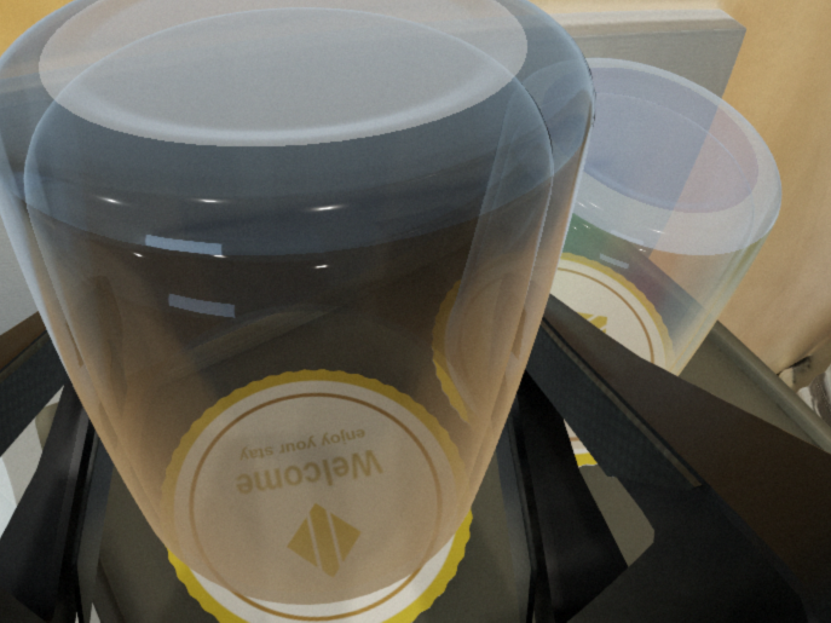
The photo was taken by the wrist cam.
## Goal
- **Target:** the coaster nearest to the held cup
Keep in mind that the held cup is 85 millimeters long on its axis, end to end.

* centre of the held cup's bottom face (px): (305, 433)
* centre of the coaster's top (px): (314, 500)
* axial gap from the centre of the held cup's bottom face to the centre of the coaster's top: 36.5 mm
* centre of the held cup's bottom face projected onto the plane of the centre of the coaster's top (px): (312, 488)
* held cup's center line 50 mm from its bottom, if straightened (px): (286, 283)

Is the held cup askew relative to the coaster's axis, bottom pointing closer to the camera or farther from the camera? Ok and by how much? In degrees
closer, 5.3°

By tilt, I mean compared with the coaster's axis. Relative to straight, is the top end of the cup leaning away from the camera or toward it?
It leans 5.3 degrees away from the camera.

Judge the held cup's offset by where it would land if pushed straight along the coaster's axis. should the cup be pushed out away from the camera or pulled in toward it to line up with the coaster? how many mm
pulled in toward the camera, 3.2 mm

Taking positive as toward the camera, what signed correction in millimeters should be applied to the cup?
+3.2 mm

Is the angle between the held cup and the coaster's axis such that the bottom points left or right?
left

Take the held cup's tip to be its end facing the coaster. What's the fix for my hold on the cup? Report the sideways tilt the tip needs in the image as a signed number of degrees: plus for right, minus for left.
1.7°
